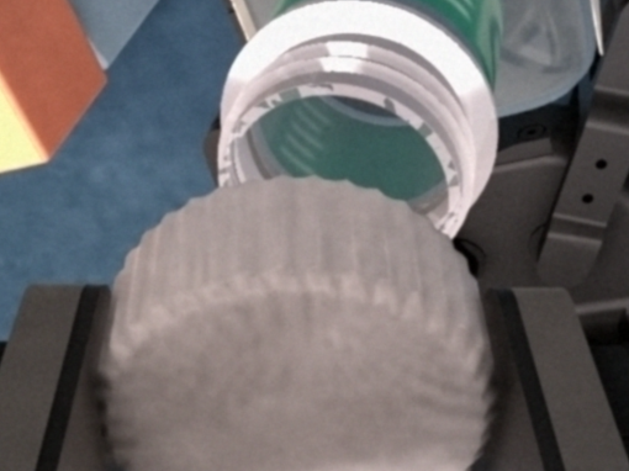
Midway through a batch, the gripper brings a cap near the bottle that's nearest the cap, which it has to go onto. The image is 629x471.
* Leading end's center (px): [295, 327]
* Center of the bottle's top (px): [337, 196]
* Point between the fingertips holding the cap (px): [298, 396]
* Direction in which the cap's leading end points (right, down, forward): [-0.01, -0.68, 0.73]
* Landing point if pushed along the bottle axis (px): [340, 179]

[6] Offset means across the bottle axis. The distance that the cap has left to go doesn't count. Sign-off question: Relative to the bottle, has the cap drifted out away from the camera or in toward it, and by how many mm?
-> In toward the camera, 2.5 mm

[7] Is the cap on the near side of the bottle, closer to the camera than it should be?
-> Yes

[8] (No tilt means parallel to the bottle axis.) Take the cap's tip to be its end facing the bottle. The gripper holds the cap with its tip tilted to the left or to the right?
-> The tip is tilted to the left.

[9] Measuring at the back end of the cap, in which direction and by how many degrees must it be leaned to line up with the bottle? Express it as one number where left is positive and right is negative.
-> +11.3°
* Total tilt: 11.6 deg
